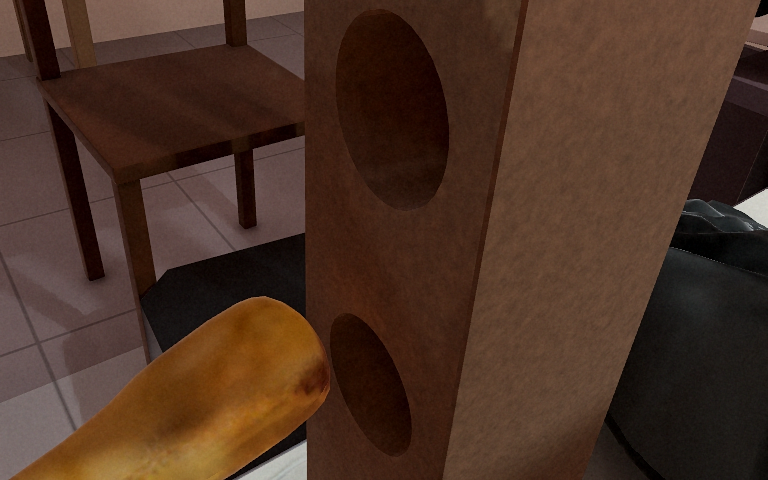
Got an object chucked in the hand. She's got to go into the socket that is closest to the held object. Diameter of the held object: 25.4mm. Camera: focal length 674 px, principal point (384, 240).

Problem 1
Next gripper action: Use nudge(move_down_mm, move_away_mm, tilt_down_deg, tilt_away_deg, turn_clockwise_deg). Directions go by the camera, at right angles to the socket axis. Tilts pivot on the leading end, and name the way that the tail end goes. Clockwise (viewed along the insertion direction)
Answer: nudge(13.4, 6.3, -14, -10, 0)
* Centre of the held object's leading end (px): (310, 333)
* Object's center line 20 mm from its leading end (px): (219, 397)
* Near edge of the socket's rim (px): (399, 375)
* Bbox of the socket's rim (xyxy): [330, 312, 411, 456]
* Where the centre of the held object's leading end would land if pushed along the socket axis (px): (353, 316)
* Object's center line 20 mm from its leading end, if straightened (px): (209, 372)
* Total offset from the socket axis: 14.9 mm
